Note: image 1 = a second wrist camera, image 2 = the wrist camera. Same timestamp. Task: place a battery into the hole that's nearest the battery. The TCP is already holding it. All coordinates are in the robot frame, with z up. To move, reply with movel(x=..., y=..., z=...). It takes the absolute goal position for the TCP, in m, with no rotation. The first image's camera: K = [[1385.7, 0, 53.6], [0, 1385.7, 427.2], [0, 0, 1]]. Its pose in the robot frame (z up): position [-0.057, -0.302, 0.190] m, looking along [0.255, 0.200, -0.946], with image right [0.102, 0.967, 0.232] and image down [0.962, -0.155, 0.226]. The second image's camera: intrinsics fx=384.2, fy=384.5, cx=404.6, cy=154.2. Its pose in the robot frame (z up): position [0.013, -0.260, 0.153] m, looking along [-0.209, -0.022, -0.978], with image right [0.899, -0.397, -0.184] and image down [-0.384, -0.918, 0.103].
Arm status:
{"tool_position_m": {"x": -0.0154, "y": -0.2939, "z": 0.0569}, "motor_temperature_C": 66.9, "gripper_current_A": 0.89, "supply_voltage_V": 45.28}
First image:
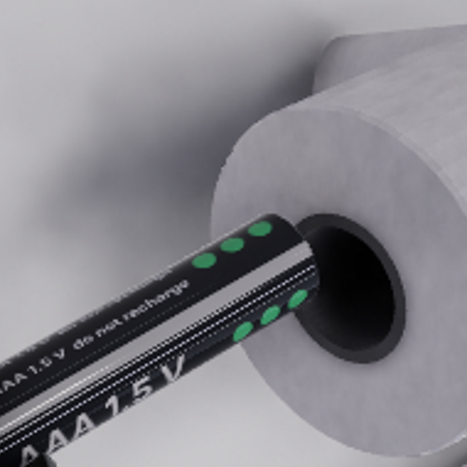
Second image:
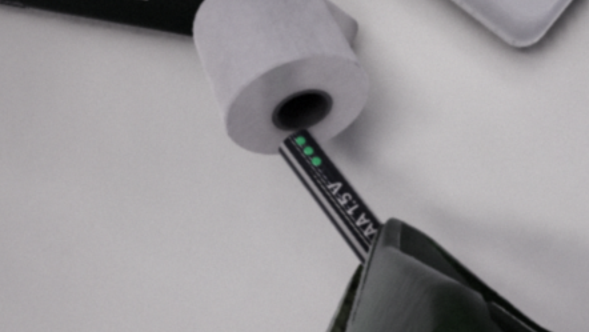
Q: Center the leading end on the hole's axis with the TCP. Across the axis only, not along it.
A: movel(x=-0.0094, y=-0.2927, z=0.0568)
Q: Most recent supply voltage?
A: 45.28 V
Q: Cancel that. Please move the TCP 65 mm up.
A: movel(x=-0.0154, y=-0.2939, z=0.1219)
